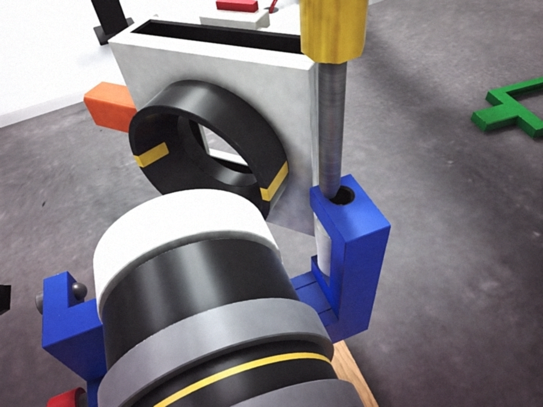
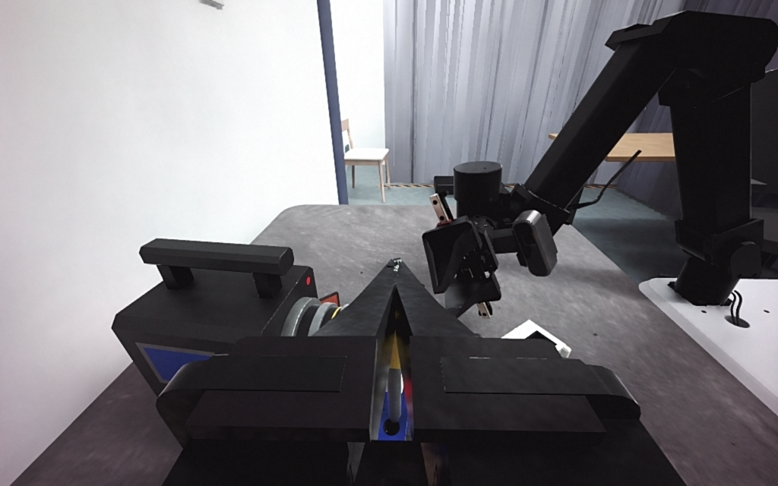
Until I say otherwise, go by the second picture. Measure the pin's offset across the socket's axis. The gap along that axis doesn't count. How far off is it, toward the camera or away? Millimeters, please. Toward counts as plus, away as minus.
-3.6 mm
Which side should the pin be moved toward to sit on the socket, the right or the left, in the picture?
left
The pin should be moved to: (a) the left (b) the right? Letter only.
a
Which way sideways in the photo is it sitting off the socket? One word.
right
